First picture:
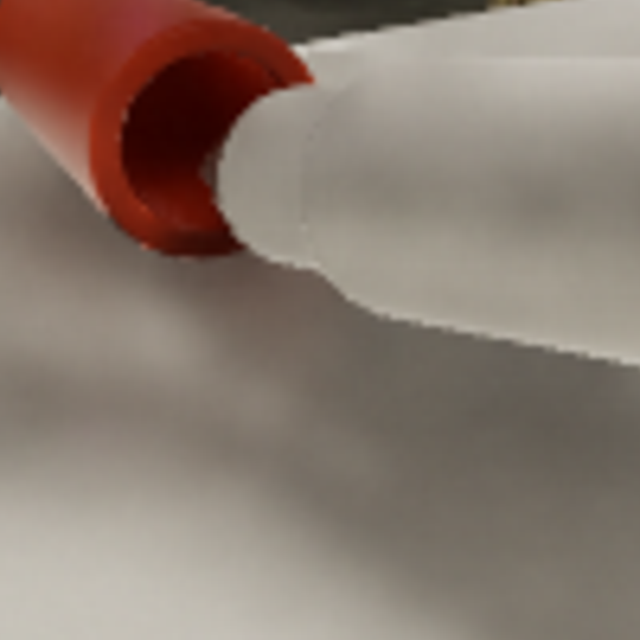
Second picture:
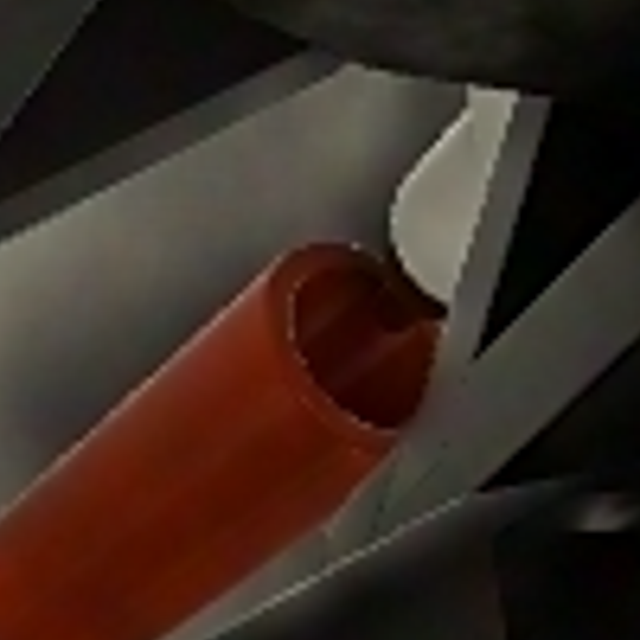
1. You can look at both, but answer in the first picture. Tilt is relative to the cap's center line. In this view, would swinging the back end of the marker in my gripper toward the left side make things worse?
No

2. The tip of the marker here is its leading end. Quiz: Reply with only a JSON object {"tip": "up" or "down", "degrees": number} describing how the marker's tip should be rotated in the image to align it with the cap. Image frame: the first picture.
{"tip": "up", "degrees": 10}

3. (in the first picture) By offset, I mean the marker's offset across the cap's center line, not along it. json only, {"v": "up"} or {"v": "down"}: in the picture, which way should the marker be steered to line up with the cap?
{"v": "up"}

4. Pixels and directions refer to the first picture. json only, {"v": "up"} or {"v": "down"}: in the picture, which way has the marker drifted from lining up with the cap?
{"v": "down"}

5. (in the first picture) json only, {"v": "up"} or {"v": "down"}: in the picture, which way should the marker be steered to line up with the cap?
{"v": "up"}
